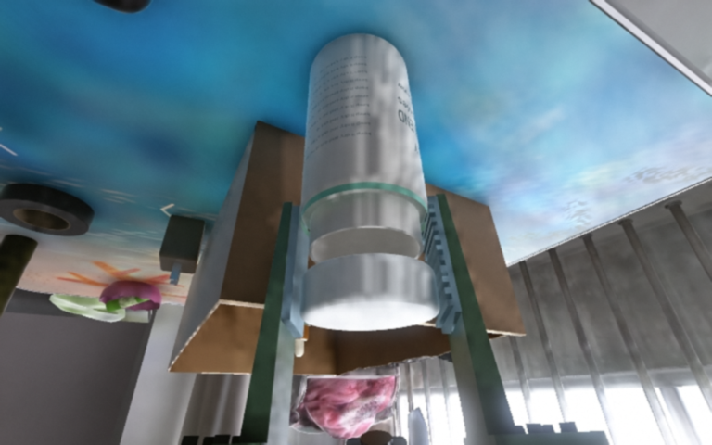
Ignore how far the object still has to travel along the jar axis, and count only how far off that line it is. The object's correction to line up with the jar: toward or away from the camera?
Toward
